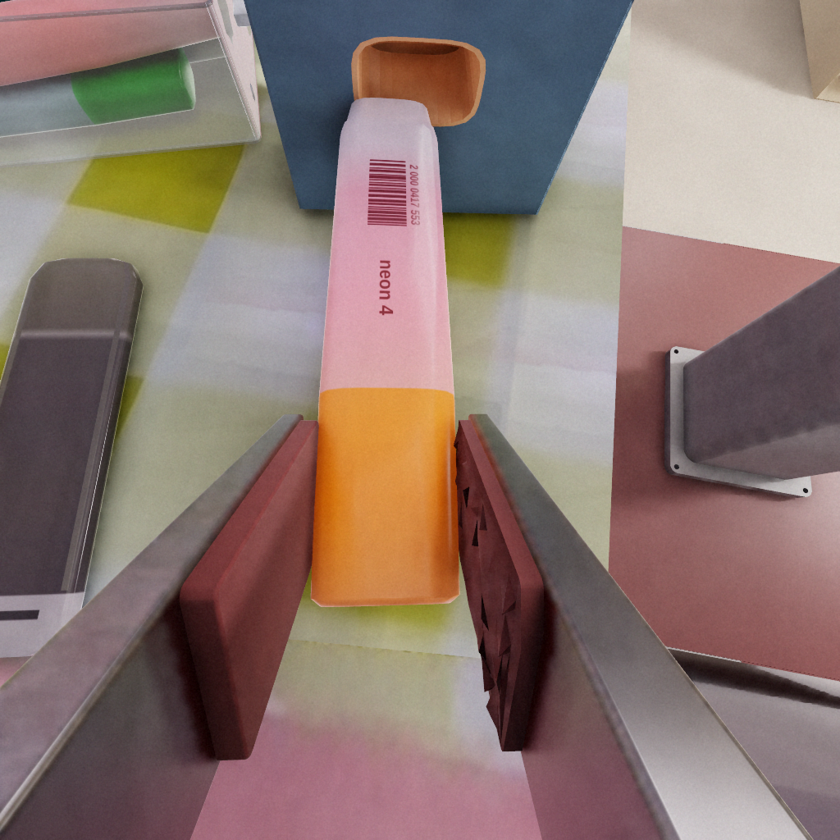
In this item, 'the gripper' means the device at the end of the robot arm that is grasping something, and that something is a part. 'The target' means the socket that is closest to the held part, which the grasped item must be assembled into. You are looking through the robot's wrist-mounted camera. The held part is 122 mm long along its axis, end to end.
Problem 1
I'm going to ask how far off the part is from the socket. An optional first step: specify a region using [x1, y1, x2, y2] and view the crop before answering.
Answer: [70, 0, 590, 520]
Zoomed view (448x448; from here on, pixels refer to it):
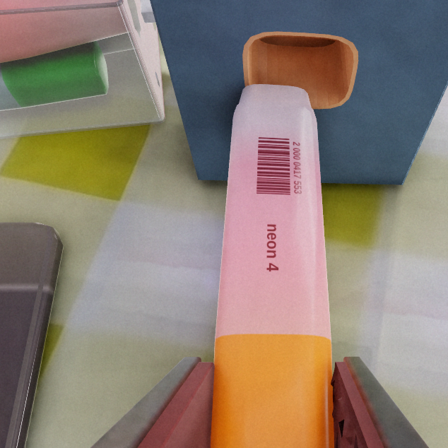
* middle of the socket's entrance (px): [300, 74]
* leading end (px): [275, 102]
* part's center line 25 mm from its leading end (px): [275, 158]
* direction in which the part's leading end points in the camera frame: [-0.02, -0.93, 0.37]
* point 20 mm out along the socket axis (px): [302, 125]
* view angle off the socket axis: 34 degrees
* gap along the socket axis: 1.5 mm
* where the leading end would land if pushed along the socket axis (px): [275, 98]

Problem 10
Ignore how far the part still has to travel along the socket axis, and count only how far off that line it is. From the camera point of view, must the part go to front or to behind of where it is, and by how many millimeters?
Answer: To front, 7.2 mm

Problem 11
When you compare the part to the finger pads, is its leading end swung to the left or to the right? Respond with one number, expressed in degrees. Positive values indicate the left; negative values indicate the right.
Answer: 0

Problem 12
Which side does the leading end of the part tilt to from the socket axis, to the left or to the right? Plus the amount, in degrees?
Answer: 1 degree right

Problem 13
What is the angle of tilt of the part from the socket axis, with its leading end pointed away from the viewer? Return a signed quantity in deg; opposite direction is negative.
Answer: +5

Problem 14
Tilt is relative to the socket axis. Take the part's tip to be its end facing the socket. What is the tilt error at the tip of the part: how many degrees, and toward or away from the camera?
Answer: 5° away from the camera
